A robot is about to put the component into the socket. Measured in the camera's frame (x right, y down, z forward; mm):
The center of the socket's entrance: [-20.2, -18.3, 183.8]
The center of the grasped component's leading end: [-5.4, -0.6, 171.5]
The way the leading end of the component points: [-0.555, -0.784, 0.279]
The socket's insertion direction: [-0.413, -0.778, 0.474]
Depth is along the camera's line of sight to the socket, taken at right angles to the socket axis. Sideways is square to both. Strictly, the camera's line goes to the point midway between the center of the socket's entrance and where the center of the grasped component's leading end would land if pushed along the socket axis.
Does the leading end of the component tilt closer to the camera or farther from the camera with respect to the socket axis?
Closer
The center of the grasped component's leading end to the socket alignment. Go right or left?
Left
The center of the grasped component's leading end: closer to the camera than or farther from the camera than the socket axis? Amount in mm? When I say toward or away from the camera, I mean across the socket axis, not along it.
Closer, 0.3 mm
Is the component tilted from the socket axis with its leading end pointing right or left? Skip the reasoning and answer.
Left
